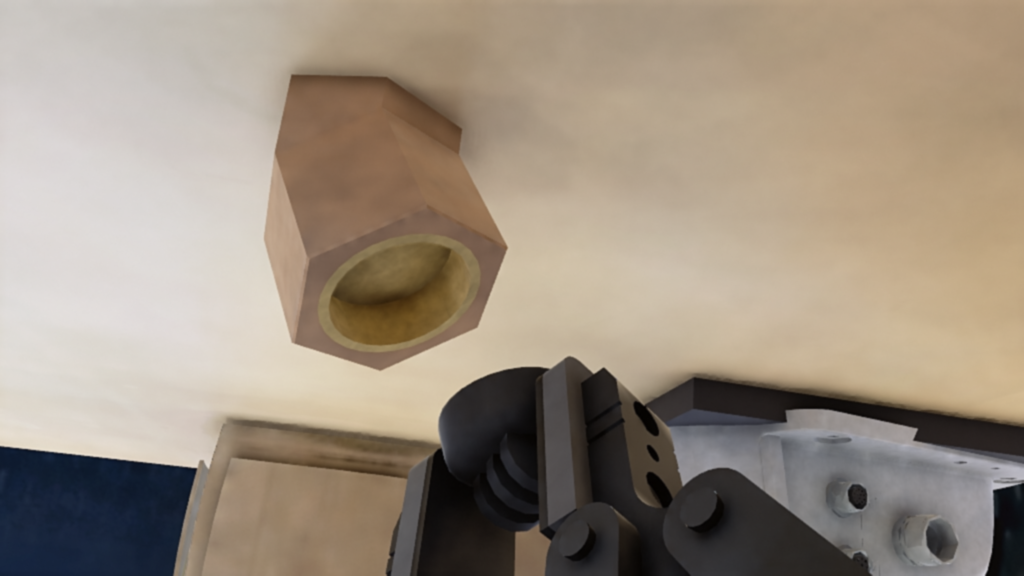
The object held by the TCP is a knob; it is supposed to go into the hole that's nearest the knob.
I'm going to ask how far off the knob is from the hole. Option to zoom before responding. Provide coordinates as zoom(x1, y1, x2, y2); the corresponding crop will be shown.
zoom(130, 56, 650, 576)
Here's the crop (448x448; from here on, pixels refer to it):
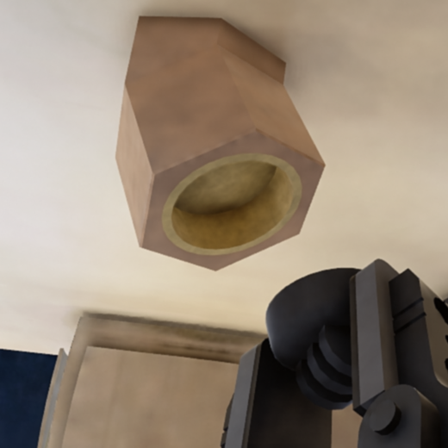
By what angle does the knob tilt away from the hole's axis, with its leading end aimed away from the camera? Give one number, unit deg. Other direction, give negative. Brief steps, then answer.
Leading end at (325, 304)
20 mm back along its center line: (349, 387)
If it were straight, that would be at (361, 383)
The difference has a component of 1.2 px toward the camera
At about 2.11 px/mm, that's 1.2 / 2.11 = 0.6 mm
Its tail end leans asin(0.6 / 20) = 2° that way, so its leading end points away from the camera
Final answer: 2
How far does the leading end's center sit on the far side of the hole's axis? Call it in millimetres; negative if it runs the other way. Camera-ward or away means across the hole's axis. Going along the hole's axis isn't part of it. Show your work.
Leading end at (325, 304), hole at (234, 207)
Gap along the axis ≈ 35.7 mm
Pushed straight in, it lands at (274, 189)
Its miss has a component of 0.8 px toward the camera
Scale that way ≈ 2.64 px/mm
Offset = 0.8 / 2.64 = 0.3 mm
Final answer: -0.3
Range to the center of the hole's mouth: 18.1 cm
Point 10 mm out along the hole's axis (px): (245, 237)
